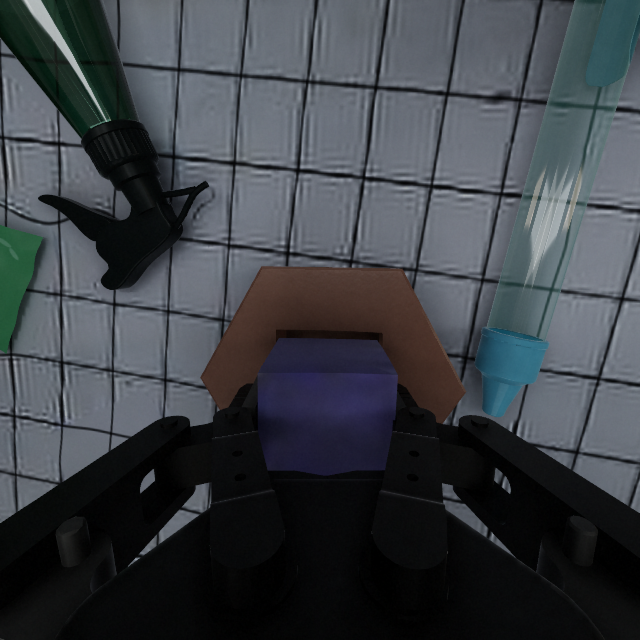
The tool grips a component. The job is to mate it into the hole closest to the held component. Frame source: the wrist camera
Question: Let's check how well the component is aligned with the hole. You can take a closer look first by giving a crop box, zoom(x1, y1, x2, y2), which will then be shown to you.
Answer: zoom(220, 260, 430, 470)
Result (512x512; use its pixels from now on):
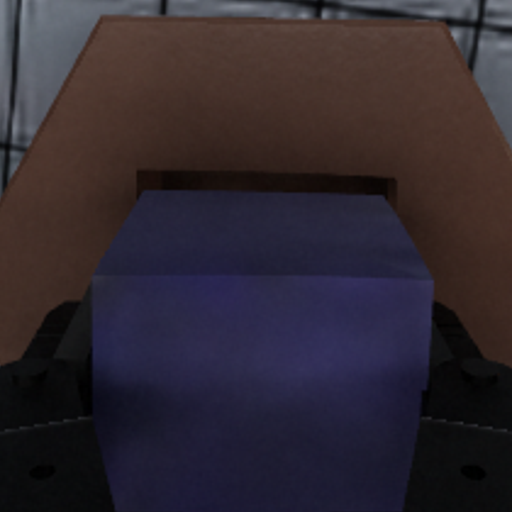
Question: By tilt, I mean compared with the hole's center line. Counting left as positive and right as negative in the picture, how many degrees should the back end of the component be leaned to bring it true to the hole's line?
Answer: 7°
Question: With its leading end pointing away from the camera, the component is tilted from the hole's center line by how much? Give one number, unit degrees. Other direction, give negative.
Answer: 0
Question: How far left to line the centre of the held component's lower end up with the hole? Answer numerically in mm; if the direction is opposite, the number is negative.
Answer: -0.1
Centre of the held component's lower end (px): [260, 310]
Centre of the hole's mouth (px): [262, 304]
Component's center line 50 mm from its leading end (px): [268, 442]
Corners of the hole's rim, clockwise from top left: [136, 167], [398, 176], [386, 437], [137, 420]
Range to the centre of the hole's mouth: 17.6 cm
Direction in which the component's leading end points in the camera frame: [0.00, -0.19, 0.98]
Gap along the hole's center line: 4.2 mm
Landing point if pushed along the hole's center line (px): [262, 303]
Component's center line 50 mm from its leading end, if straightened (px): [231, 432]
